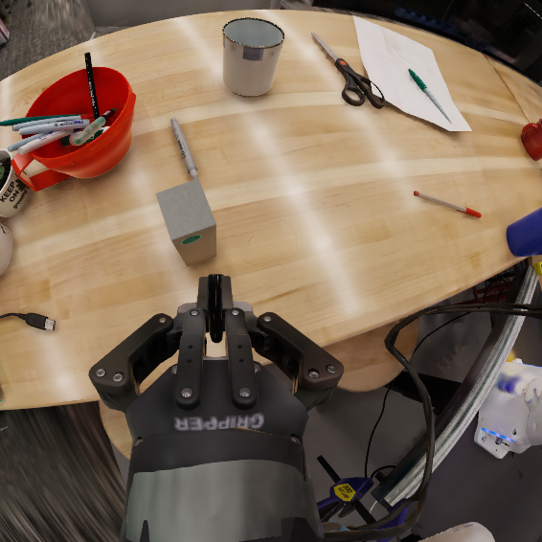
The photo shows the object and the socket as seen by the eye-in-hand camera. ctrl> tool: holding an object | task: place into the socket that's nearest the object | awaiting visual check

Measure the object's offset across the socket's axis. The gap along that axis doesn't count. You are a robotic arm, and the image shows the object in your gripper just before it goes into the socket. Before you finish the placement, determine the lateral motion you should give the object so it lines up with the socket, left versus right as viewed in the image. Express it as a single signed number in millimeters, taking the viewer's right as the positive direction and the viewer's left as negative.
-8.3 mm
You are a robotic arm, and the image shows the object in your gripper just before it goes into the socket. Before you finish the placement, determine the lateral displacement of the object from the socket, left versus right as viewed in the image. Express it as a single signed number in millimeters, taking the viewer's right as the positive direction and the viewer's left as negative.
+8.3 mm
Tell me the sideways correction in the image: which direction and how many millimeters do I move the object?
Left, 8.3 mm
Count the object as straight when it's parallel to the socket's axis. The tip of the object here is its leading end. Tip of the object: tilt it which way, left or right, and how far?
19.7° to the left
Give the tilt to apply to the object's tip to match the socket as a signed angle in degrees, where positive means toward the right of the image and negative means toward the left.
-19.7°
